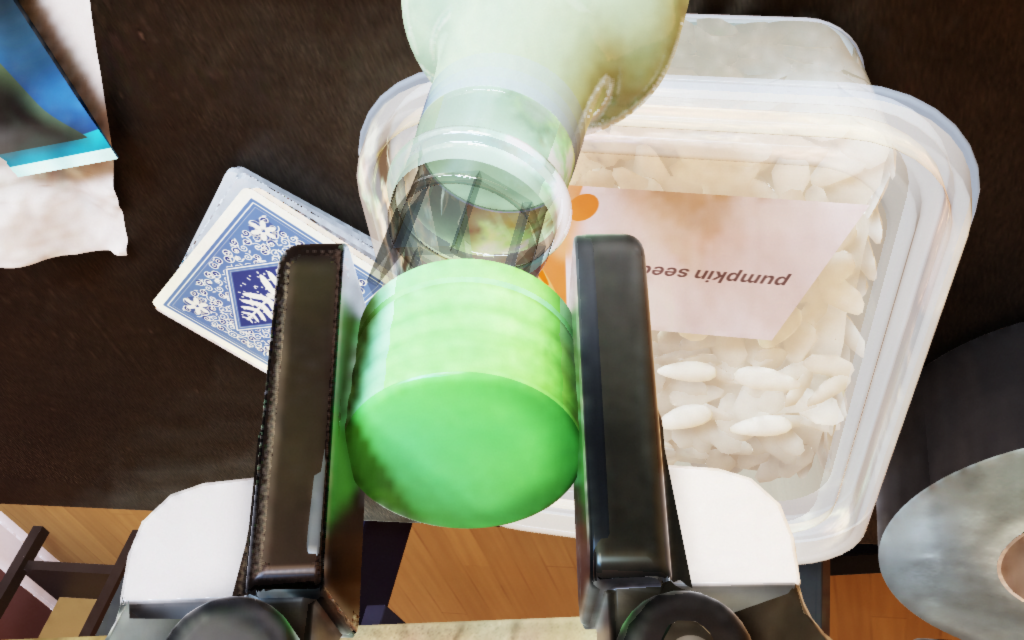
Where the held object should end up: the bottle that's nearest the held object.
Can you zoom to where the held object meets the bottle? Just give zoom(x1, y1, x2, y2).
zoom(290, 120, 710, 540)
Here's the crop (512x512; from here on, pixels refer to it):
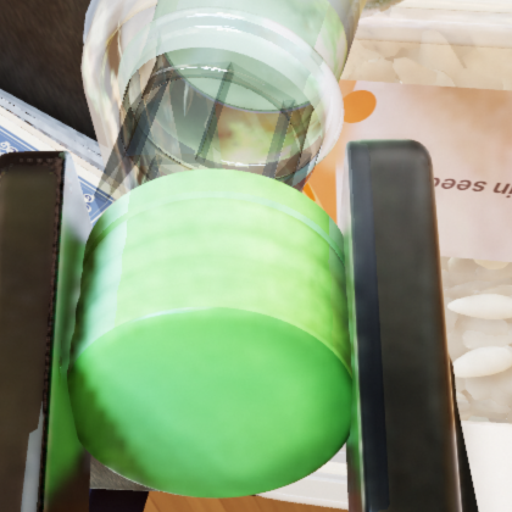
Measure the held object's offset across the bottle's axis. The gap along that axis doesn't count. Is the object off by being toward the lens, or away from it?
Toward the lens, 3.9 mm.
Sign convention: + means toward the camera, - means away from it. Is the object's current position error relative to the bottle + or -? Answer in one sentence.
The error is +.
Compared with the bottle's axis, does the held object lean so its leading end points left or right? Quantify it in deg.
9° left
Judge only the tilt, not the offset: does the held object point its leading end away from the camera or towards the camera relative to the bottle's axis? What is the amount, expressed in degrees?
10° away
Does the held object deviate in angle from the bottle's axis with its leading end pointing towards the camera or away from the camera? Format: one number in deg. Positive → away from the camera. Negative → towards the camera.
10
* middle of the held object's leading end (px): [217, 270]
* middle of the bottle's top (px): [191, 221]
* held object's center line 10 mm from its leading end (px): [214, 347]
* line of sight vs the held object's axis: 44°
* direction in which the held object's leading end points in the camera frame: [0.00, -0.67, 0.74]
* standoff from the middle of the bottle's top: 8.1 mm
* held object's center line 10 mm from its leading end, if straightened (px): [193, 354]
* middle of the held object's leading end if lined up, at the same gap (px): [171, 281]
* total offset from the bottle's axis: 5.5 mm
